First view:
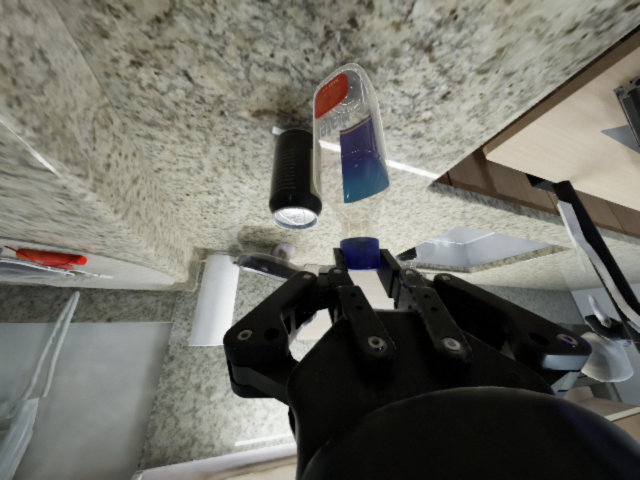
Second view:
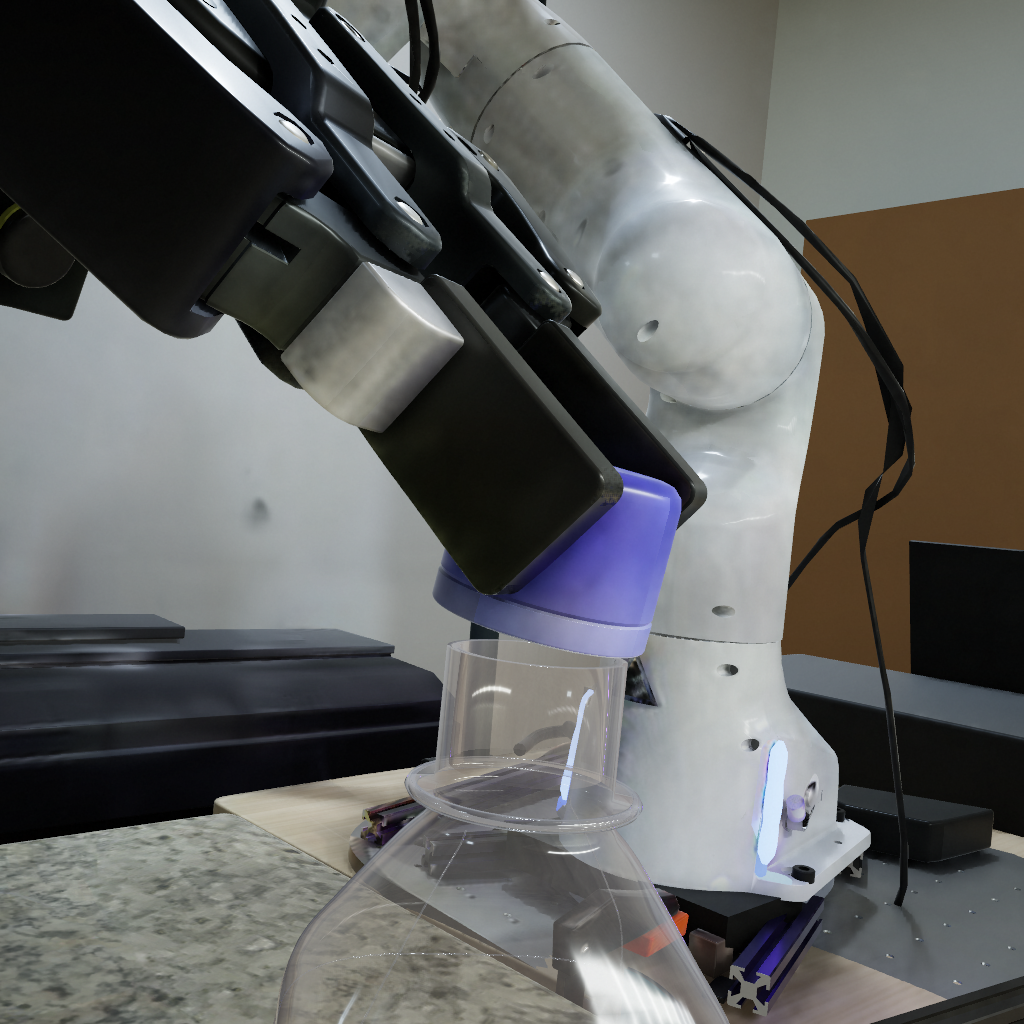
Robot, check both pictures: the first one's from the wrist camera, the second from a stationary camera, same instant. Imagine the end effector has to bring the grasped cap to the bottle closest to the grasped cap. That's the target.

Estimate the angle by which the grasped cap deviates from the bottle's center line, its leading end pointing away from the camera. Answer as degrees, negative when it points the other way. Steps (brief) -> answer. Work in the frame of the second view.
If it were straight, the grasped cap would be seen about 84° from end-on
It's seen about 79° from end-on
Its back end leans 84 - 79 = 5° towards the camera, so its leading end points away from the camera
Final answer: +5

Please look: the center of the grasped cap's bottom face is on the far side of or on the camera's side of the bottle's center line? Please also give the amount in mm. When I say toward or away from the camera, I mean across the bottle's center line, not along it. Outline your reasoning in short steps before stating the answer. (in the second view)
The second view: leading end at (537, 621), bottle at (537, 653)
The first view: leading end at (359, 241), bottle at (357, 236)
Let g be the gap along the axis, d the offset away from the second view's camera, and s the offset to the right in the second view
s ≈ -0.4 mm
In the second view it looks 4.3 mm out along the axis: 0.99 g + 0.13 d = 4.3
In the first view it looks 0.7 mm across the axis (right is positive): 0.97 d + 0.23 s = 0.7
Solving: g = 4.2 mm, d = 0.8 mm
Final answer: Far side, 0.8 mm
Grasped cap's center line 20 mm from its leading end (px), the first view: (360, 266)
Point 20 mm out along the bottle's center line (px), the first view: (359, 260)
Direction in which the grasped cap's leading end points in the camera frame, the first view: [-0.01, -0.98, 0.22]
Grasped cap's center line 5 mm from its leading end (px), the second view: (546, 587)
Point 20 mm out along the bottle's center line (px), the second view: (551, 510)
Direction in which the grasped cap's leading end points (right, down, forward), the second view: [-0.26, 0.96, 0.09]
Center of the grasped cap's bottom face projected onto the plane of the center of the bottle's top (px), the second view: (534, 652)
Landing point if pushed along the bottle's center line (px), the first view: (358, 236)
